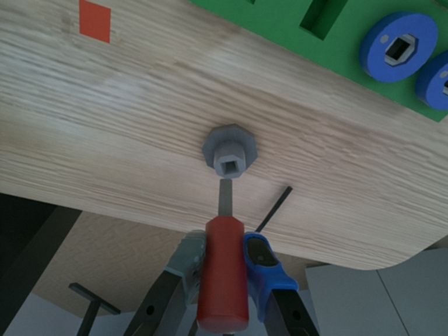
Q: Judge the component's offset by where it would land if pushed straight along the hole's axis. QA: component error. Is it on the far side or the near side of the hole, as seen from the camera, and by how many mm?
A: Near side, 19.2 mm
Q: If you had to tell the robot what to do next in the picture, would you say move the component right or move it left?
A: I'd say move it right.
